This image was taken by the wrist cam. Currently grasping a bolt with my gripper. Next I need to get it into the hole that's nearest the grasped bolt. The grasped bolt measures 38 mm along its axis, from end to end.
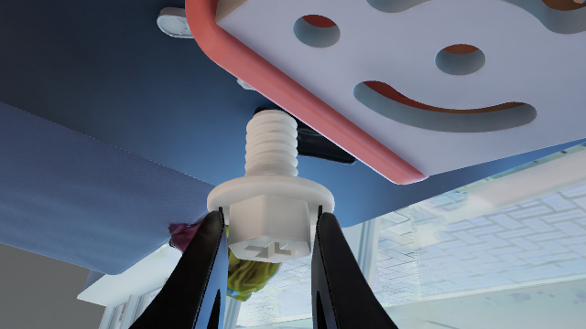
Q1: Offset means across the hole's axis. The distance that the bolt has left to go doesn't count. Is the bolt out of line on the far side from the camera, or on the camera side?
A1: On the camera side, 4.3 mm.
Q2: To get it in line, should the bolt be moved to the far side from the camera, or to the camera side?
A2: To the far side from the camera, 4.3 mm.
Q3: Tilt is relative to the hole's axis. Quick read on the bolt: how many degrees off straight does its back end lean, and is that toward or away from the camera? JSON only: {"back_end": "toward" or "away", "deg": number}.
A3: {"back_end": "toward", "deg": 2}
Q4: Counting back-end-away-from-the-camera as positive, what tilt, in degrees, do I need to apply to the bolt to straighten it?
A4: 2 degrees
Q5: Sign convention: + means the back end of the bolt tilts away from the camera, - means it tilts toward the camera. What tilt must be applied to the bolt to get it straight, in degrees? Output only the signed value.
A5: +2
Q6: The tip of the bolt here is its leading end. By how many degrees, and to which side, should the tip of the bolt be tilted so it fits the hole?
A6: 11° to the right
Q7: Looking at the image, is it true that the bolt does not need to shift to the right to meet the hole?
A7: No
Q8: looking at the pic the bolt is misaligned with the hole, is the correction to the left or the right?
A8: to the right
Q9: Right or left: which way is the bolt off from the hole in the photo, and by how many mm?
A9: Left, 6.8 mm
